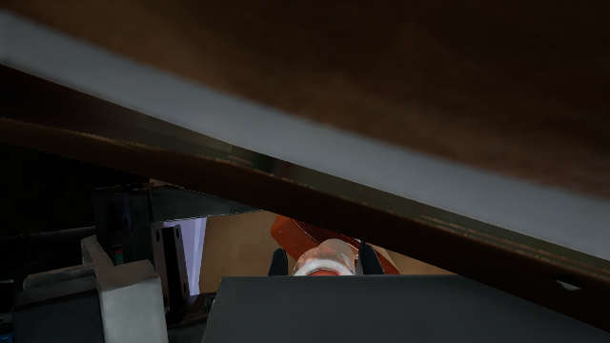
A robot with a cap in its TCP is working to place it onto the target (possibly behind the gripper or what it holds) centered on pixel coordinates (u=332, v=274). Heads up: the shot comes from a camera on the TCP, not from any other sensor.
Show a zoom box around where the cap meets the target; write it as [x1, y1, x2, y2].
[270, 210, 380, 320]
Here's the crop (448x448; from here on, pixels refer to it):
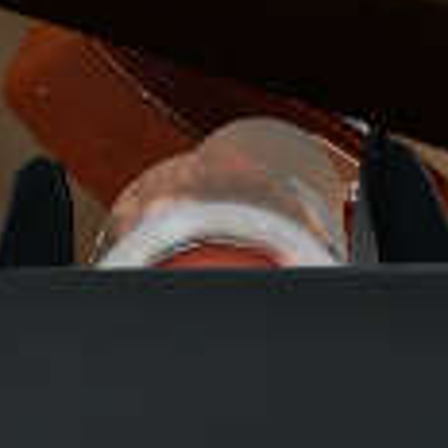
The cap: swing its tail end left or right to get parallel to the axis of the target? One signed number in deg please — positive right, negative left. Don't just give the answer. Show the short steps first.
Leading end at [213, 269]
10 mm back along its center line: [214, 289]
If it were straight, that would be at [208, 296]
The difference has a component of 5.4 px right
At about 11.03 px/mm, that's 5.4 / 11.03 = 0.5 mm
Its tail end leans asin(0.5 / 10) = 3° that way, so its leading end points left
=> -3
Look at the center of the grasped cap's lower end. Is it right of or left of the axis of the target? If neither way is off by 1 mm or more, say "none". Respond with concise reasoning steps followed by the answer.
Leading end at [213, 269], target at [255, 261]
Gap along the axis ≈ 2.6 mm
Pushed straight on, it lands at [214, 262]
Its miss has a component of 41.7 px left
Scale that way ≈ 10.16 px/mm
Offset = 41.7 / 10.16 = 4.1 mm
=> Left
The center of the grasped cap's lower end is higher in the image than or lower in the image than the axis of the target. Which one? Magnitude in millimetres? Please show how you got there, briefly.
Leading end at [213, 269], target at [255, 261]
Gap along the axis ≈ 2.6 mm
Pushed straight on, it lands at [214, 262]
Its miss has a component of 2.2 px down in the image
Scale that way ≈ 10.21 px/mm
Offset = 2.2 / 10.21 = 0.2 mm
=> Lower, 0.2 mm
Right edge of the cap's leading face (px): [330, 270]
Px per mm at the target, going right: 10.2
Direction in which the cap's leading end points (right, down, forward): [0.03, 0.09, 1.00]
